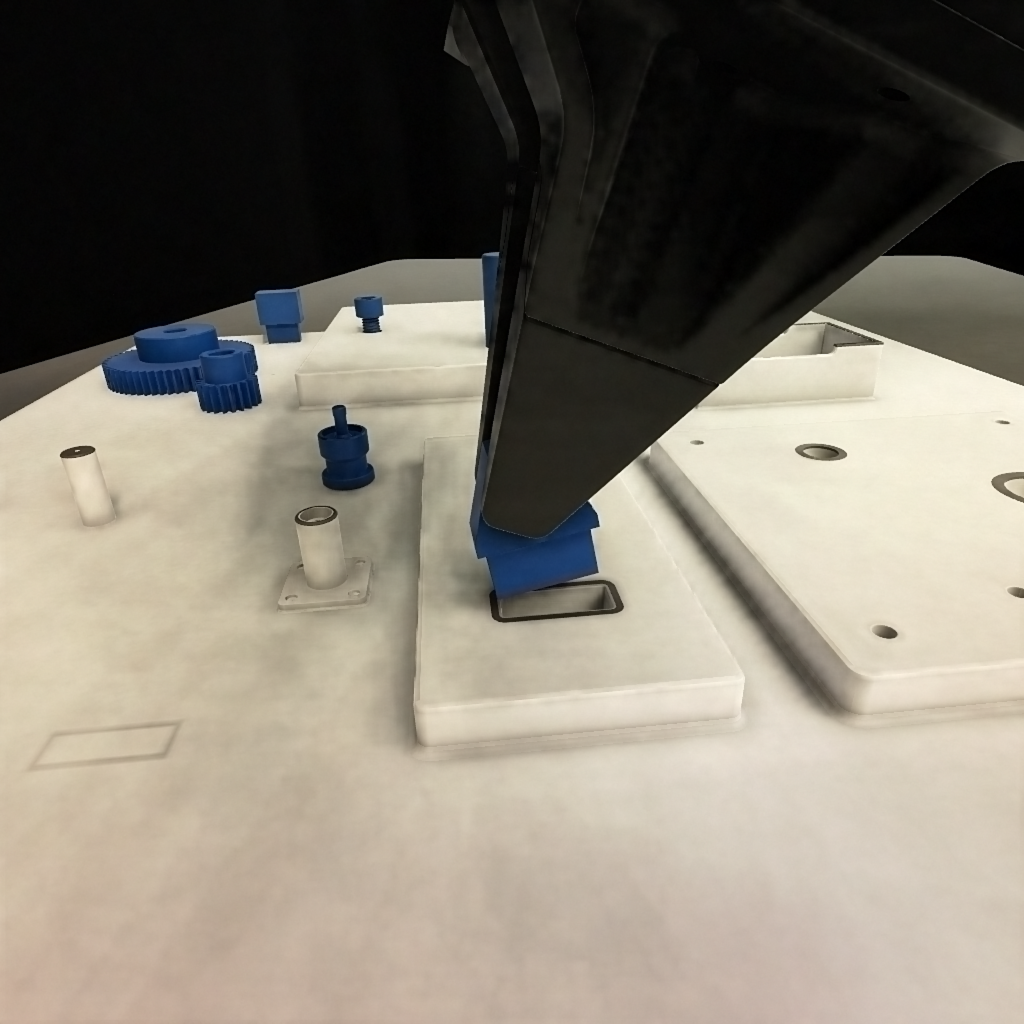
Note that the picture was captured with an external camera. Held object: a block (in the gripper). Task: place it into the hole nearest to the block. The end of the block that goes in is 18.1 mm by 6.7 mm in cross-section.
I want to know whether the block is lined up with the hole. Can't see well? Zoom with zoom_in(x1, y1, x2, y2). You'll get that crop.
zoom_in(410, 460, 640, 690)
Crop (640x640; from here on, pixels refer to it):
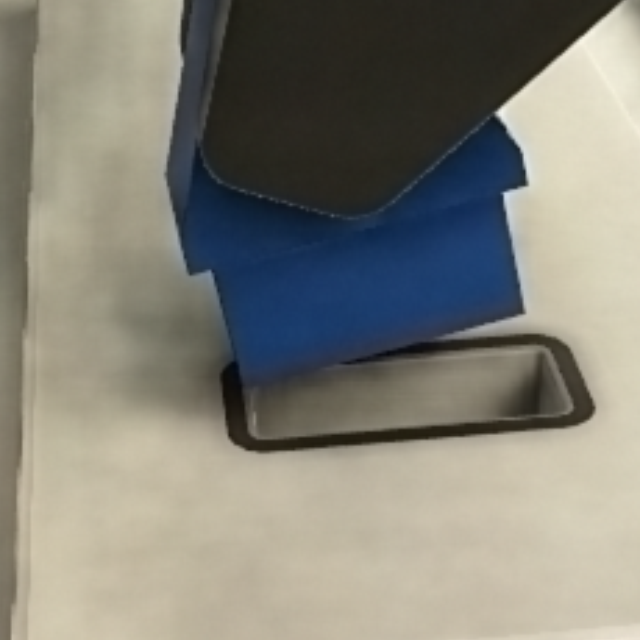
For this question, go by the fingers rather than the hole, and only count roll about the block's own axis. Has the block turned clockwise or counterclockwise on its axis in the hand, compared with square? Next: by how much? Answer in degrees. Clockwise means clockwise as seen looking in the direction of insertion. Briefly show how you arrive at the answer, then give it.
Across its leading end, its midline runs from (236, 362) to (512, 288)
Square in the fingers, that would run from (236, 360) to (513, 290)
So it's rolled about 1° counterclockwise
=> 1° counterclockwise
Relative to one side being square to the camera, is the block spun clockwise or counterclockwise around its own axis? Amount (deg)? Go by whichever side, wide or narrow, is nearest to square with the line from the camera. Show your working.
Across its leading end, its midline runs from (236, 362) to (512, 288)
Square to the camera, that would run from (235, 356) to (514, 293)
So it's rolled about 4° counterclockwise
=> 4° counterclockwise
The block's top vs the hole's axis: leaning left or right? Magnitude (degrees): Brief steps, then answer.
Leading end at (375, 325)
10 mm back along its center line: (343, 187)
If it were straight, that would be at (373, 184)
The difference has a component of 30.1 px left
At about 16.4 px/mm, that's 30.1 / 16.4 = 1.8 mm
Its top leans asin(1.8 / 10) = 10° that way, so its leading end points right
=> 10° left
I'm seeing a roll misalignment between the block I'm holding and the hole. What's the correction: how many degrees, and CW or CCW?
3° CW
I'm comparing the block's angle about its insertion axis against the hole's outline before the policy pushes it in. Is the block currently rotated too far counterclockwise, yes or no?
Yes.
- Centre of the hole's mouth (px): (404, 390)
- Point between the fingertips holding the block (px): (285, 155)
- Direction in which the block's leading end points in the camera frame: [0.21, 0.88, 0.42]
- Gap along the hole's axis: 4.5 mm
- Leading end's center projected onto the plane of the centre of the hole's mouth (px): (375, 384)
